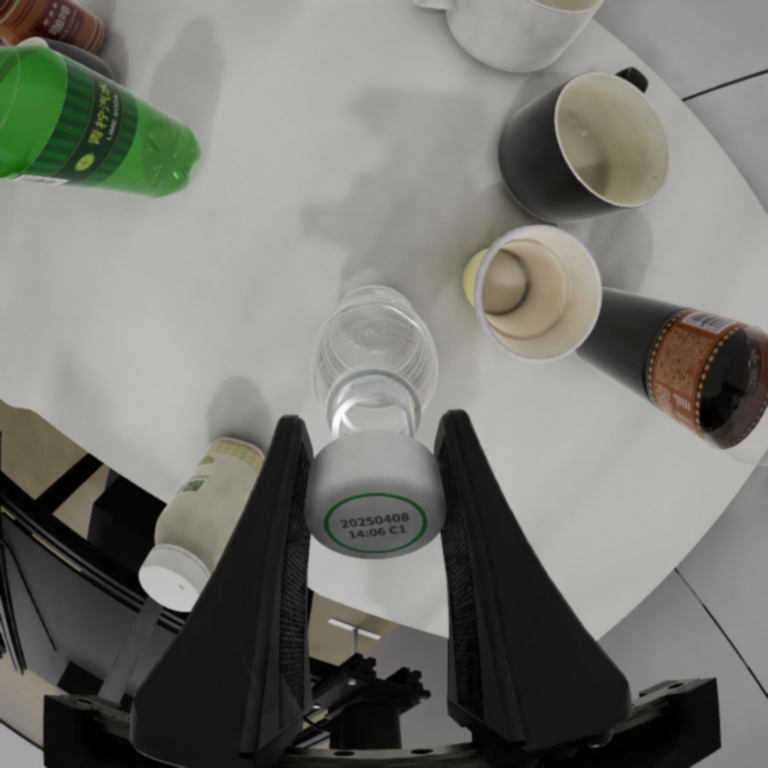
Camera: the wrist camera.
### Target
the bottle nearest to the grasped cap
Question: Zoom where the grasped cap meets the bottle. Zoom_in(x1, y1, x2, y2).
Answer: zoom_in(250, 300, 490, 540)
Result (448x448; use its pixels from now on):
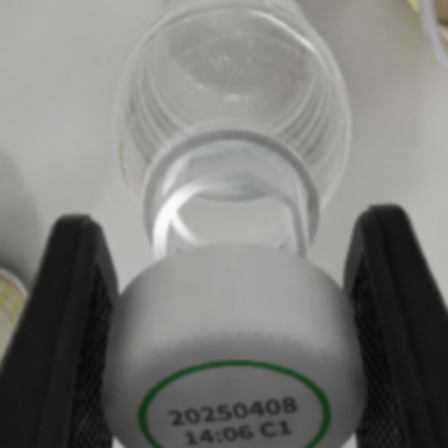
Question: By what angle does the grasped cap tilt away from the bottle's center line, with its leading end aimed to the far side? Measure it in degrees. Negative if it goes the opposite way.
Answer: -14
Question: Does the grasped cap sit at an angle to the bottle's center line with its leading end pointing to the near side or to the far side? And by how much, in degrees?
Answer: 14 deg to the near side
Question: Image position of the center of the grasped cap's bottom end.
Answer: (232, 333)
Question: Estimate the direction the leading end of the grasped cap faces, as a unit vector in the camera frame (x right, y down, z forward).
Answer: [-0.04, -0.55, 0.83]
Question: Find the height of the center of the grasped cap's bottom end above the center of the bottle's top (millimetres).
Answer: 27
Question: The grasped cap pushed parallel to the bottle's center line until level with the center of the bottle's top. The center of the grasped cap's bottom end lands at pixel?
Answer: (231, 243)
